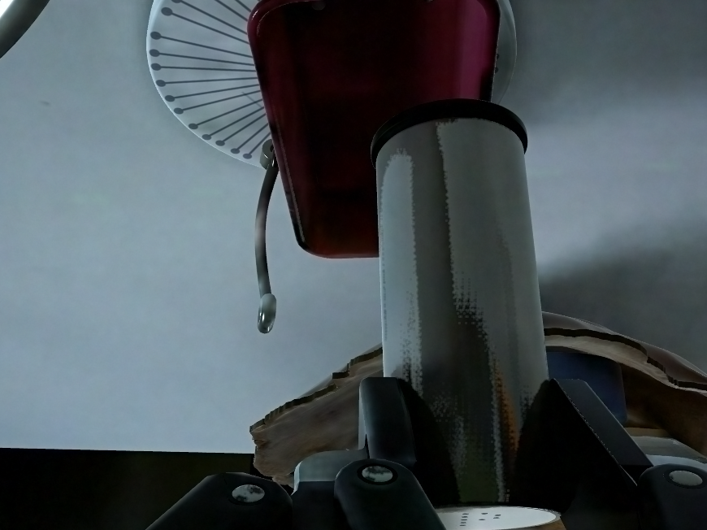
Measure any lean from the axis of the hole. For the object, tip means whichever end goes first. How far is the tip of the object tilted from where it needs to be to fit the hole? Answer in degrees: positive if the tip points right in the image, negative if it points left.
-2°
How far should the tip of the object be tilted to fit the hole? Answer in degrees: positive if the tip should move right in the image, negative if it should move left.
+2°
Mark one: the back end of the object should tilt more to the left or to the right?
left
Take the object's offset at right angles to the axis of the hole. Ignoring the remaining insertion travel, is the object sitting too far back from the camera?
No.
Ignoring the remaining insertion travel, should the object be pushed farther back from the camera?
Yes.
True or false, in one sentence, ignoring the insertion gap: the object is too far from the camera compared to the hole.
False, it is not too far from the camera.
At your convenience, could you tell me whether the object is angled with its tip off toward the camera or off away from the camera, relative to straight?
Toward
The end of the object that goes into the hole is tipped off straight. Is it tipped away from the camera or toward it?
toward
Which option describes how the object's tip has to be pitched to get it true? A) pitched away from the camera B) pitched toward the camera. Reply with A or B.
A
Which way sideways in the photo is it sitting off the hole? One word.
right
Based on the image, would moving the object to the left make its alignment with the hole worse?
No
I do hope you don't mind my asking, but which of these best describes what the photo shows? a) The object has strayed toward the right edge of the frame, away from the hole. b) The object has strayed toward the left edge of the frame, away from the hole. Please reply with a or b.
a
